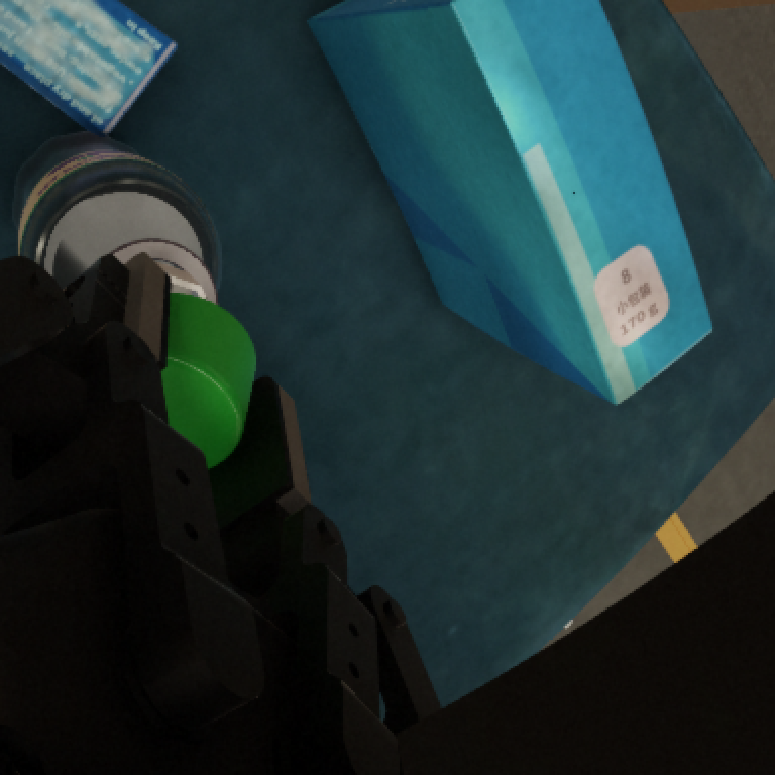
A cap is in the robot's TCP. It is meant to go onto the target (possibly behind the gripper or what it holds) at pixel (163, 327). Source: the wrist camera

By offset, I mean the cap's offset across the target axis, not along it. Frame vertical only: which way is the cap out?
Toward the top

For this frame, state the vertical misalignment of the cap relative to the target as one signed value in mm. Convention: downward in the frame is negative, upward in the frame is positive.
+2.4 mm

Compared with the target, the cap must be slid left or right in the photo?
Right

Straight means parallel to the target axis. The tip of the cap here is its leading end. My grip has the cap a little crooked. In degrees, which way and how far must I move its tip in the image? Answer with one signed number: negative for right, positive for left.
19°

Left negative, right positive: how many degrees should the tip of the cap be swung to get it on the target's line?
-19°

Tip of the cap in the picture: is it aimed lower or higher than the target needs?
higher
